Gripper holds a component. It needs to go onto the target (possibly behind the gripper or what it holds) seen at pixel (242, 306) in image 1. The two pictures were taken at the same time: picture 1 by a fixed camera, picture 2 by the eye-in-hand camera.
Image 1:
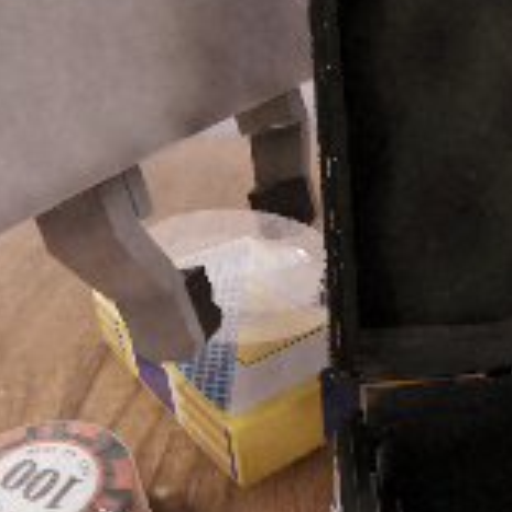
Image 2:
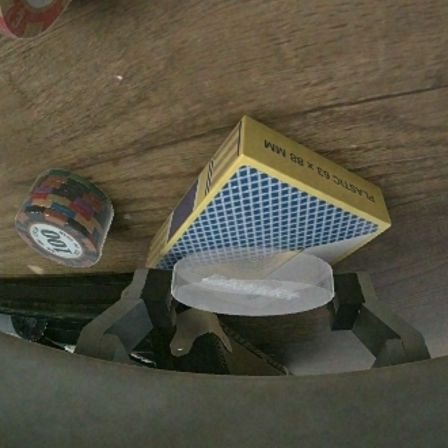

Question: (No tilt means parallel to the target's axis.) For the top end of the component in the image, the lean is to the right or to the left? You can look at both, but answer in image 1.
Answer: right
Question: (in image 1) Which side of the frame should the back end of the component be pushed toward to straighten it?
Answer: Left
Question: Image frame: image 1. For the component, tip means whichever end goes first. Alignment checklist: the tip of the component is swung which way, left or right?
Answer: left
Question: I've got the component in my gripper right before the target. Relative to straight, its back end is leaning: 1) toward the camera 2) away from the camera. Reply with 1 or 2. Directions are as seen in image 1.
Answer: 1
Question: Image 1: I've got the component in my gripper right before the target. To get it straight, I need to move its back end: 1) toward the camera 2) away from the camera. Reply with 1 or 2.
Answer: 2
